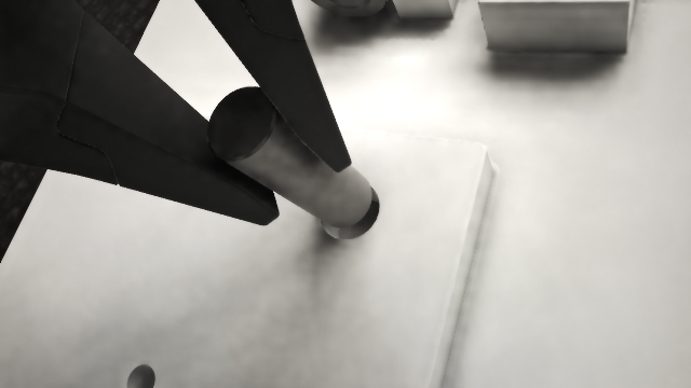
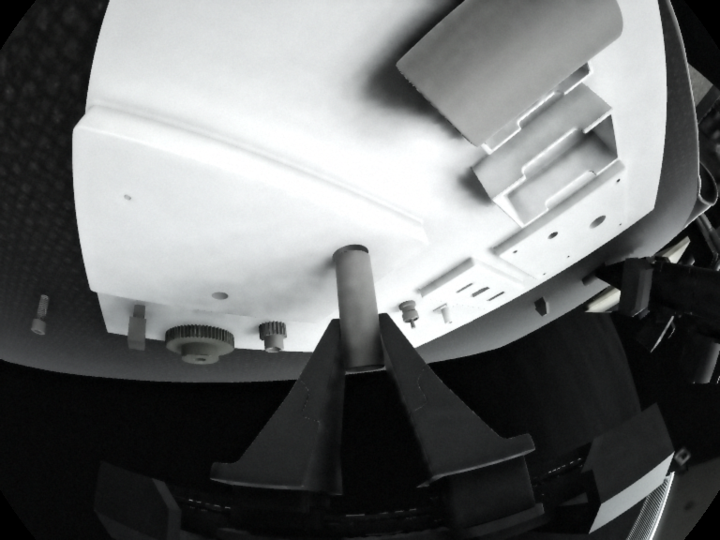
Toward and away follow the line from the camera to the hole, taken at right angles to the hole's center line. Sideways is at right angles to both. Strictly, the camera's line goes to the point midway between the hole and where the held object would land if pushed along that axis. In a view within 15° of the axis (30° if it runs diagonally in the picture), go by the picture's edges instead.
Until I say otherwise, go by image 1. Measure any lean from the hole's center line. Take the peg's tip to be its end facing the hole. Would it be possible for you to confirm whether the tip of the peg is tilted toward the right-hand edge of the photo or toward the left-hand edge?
It is tilted toward the right-hand edge.
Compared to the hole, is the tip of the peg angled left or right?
Right.
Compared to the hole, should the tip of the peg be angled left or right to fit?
Left.
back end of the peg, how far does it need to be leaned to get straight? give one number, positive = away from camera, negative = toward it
+2°
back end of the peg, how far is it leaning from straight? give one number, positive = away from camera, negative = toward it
-2°
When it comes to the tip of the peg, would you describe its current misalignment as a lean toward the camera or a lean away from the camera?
Away
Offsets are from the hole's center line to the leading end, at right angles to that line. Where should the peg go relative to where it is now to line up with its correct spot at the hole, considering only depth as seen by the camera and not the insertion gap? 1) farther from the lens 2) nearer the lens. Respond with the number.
2
